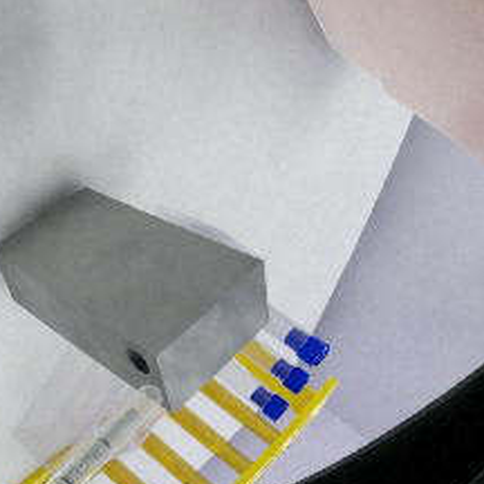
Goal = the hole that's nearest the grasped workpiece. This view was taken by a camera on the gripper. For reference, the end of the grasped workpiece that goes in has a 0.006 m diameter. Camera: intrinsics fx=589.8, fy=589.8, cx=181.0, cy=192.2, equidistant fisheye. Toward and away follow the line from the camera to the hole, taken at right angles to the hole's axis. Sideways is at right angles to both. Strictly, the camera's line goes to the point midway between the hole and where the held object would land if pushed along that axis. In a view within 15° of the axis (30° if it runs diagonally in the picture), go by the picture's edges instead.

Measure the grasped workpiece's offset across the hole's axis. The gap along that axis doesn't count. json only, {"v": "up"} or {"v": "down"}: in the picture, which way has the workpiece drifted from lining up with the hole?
{"v": "down"}
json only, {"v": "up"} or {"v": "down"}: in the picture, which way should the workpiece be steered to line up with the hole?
{"v": "up"}
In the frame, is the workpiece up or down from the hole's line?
It's down from the line in the frame.
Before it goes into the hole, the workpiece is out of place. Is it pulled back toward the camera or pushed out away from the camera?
Pulled back
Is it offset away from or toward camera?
Toward
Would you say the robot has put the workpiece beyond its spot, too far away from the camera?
No
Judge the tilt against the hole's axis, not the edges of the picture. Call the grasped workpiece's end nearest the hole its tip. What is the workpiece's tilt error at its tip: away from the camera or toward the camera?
The tip is off by 13.7° away from the camera.
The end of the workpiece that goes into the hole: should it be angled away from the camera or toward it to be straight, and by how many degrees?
Toward the camera, 13.7°
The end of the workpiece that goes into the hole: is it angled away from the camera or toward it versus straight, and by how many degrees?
Away from the camera, 13.7°
